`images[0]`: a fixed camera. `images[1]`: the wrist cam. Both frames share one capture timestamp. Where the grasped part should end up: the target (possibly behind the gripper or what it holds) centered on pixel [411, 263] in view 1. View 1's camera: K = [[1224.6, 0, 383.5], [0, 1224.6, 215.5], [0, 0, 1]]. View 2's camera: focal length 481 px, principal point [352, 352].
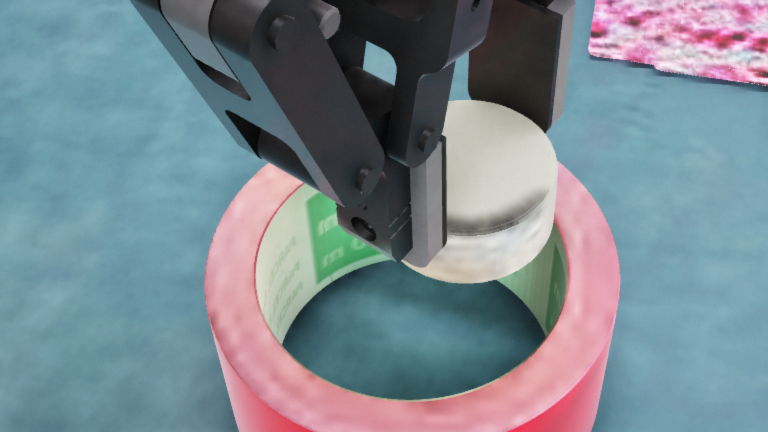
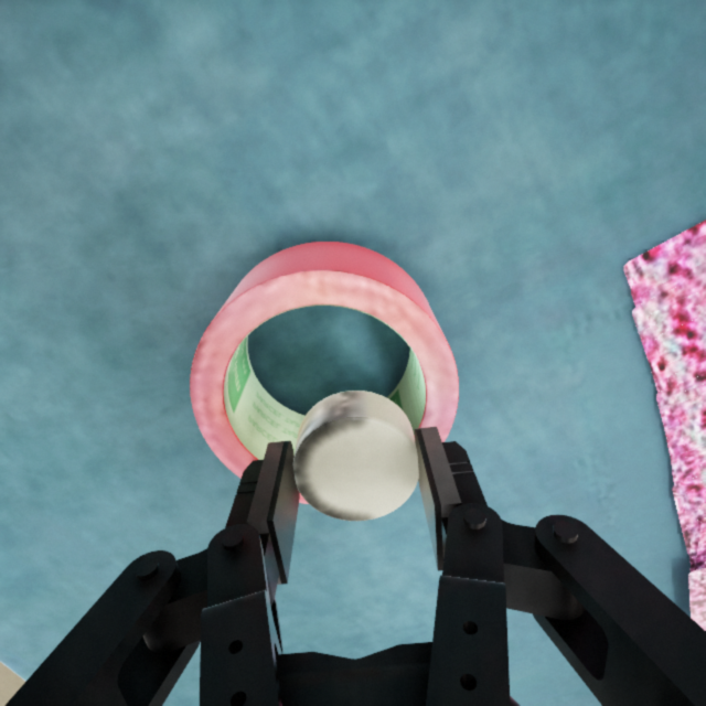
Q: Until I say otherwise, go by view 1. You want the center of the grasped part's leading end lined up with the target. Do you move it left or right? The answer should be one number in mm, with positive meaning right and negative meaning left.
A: -13
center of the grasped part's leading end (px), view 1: [465, 215]
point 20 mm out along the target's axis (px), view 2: [322, 431]

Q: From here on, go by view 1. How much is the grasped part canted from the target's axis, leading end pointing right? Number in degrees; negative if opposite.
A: 1
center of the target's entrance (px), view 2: [325, 401]
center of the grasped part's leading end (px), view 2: [355, 440]
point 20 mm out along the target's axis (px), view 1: [409, 211]
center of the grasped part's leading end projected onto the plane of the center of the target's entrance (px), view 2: [354, 418]
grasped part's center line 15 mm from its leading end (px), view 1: [465, 172]
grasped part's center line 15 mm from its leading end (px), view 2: [356, 466]
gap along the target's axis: 14 mm
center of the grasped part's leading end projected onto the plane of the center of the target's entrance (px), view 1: [464, 252]

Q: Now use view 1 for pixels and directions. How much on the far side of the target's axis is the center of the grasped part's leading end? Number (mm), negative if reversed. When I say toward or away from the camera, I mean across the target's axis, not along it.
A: 3

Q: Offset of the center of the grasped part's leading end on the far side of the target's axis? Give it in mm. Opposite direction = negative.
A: 3

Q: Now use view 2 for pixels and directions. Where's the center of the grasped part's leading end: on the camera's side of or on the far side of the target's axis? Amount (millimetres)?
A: far side, 7 mm

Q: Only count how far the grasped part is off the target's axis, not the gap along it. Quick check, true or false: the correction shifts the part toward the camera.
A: True
